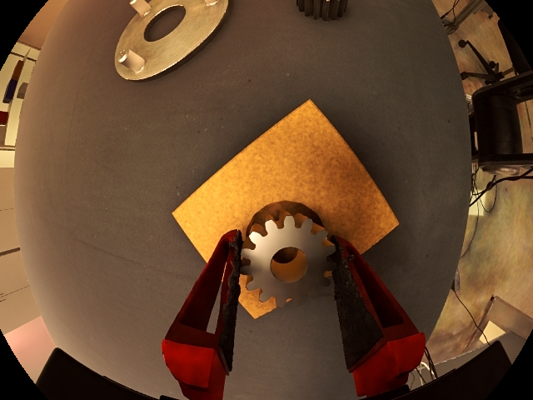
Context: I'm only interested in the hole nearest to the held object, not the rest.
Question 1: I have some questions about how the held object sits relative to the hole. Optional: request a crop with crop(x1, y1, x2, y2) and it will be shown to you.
crop(210, 160, 390, 340)
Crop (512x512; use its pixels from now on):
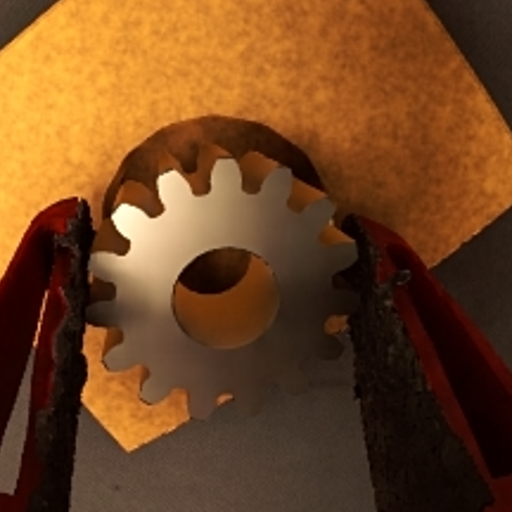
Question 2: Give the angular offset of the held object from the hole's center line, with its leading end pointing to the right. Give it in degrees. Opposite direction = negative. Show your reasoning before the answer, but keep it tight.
Leading end at [210, 255]
20 mm back along its center line: [222, 288]
If it were straight, that would be at [201, 296]
The difference has a component of 19.2 px to the right
At about 6.46 px/mm, that's 19.2 / 6.46 = 3.0 mm
Its rear end leans asin(3.0 / 20) = 9° that way, so its leading end points to the left
So: -9
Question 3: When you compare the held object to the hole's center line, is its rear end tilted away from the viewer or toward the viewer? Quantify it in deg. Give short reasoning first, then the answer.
Leading end at [210, 255]
20 mm back along its center line: [222, 288]
If it were straight, that would be at [201, 296]
The difference has a component of 11.1 px toward the viewer
At about 5.91 px/mm, that's 11.1 / 5.91 = 1.9 mm
Its rear end leans asin(1.9 / 20) = 5° that way, so its leading end points away from the viewer
So: toward, 5 degrees
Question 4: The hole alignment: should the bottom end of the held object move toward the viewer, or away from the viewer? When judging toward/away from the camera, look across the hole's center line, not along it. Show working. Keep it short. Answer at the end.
Leading end at [210, 255], hole at [216, 233]
Gap along the axis ≈ 4.3 mm
Pushed straight in, it lands at [211, 248]
Its miss has a component of 15.9 px away from the viewer
Scale that way ≈ 4.89 px/mm
Offset = 15.9 / 4.89 = 3.3 mm
So: toward
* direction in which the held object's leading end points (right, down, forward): [-0.01, -0.02, 1.00]
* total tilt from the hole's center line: 10 degrees
